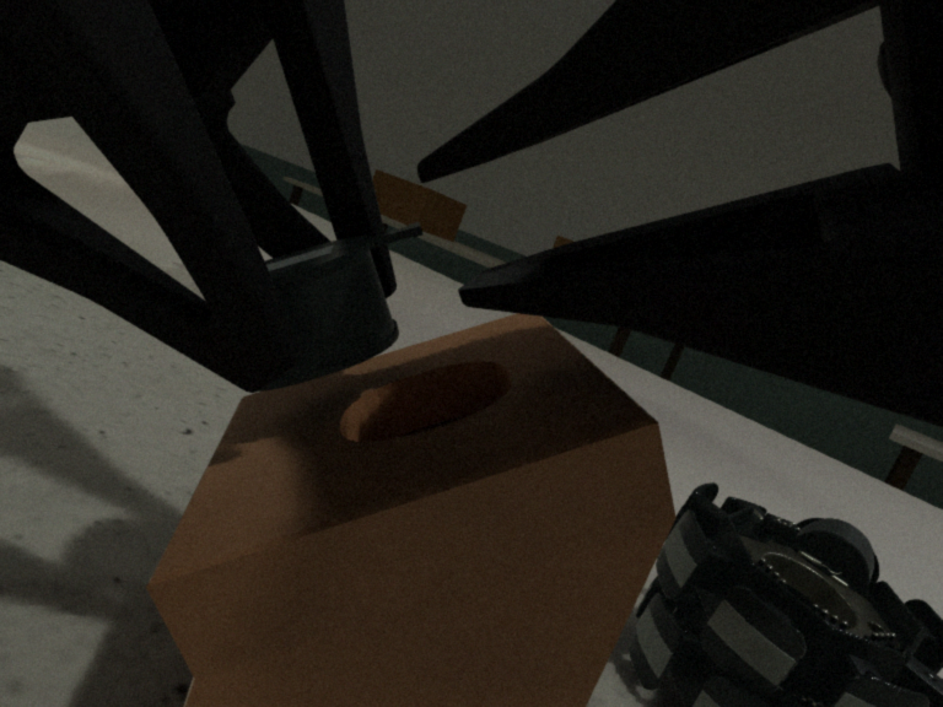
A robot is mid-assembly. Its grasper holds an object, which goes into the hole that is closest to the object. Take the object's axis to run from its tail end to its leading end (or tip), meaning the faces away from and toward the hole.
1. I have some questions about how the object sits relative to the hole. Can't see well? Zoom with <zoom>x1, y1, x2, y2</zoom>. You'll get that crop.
<zoom>170, 170, 670, 670</zoom>
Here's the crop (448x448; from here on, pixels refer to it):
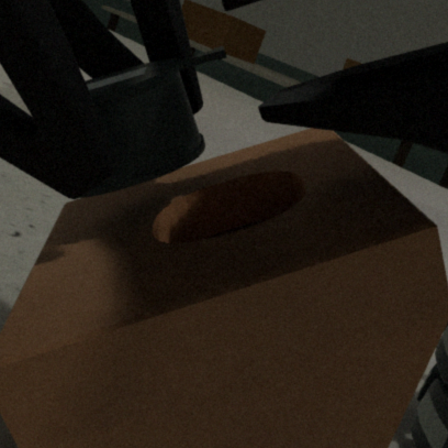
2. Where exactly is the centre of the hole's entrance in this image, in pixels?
(228, 203)
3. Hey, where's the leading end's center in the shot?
(137, 165)
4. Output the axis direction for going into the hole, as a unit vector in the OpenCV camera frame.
[0.26, 0.91, 0.33]
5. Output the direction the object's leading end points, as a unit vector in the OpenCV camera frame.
[0.26, 0.90, 0.34]
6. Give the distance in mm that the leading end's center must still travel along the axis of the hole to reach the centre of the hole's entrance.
9.9 mm
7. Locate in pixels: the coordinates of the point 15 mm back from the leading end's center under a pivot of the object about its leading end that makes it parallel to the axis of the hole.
(114, 104)
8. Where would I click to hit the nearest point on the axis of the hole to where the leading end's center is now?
(215, 161)
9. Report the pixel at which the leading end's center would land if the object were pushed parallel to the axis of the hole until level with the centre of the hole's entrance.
(150, 203)
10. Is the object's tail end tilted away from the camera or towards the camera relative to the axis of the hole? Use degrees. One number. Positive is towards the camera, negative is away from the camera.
+1
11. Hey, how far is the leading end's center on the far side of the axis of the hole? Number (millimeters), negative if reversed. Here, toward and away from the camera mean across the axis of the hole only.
+16.6
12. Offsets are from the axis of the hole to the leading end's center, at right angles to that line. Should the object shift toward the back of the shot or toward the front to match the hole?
Toward the front
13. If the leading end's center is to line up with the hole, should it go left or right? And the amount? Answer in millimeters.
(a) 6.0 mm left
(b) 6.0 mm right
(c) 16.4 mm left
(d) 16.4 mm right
d
